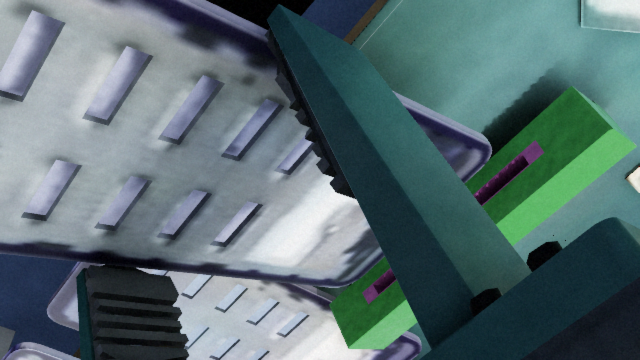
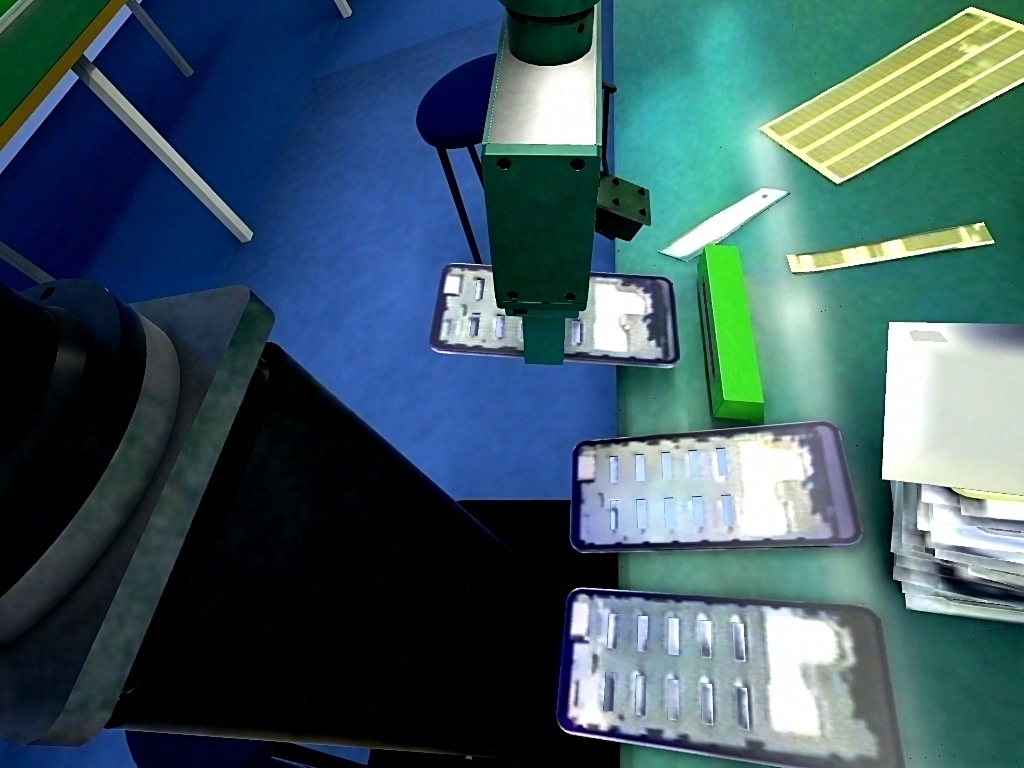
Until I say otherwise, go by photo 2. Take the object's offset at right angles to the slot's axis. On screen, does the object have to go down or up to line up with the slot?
Down

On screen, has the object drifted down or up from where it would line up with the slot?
Up

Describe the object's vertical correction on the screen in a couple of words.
Move it down
